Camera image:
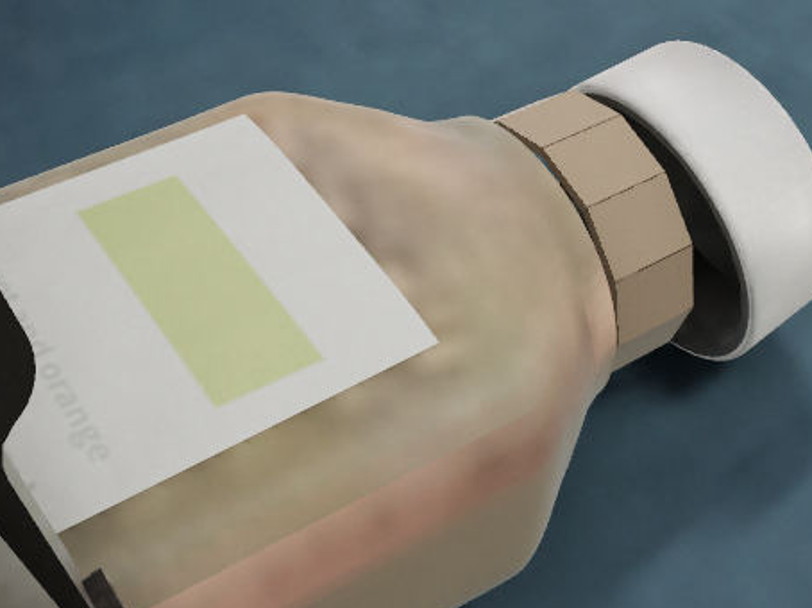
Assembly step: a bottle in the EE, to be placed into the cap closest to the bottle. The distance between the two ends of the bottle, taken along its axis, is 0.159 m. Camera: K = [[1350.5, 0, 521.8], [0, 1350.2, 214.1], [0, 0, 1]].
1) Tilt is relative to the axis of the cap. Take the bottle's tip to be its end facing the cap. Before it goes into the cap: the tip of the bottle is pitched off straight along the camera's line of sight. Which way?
Away from the lens

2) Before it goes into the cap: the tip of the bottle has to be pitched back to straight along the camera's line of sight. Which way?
Toward the lens

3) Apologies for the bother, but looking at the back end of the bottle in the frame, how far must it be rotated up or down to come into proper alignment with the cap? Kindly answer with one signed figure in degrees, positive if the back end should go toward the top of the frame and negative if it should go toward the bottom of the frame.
-6°

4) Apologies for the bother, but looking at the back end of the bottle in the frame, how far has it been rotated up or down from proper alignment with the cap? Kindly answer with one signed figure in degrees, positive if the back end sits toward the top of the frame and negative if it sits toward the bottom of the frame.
+6°

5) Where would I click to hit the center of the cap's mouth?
(644,228)

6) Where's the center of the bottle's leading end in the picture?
(603,219)

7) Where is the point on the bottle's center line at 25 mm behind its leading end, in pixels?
(443,294)

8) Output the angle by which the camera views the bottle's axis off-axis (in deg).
59 degrees

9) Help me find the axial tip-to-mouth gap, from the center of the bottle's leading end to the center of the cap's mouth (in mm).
4.7 mm

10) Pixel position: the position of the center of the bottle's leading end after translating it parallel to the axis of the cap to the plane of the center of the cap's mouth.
(631,202)
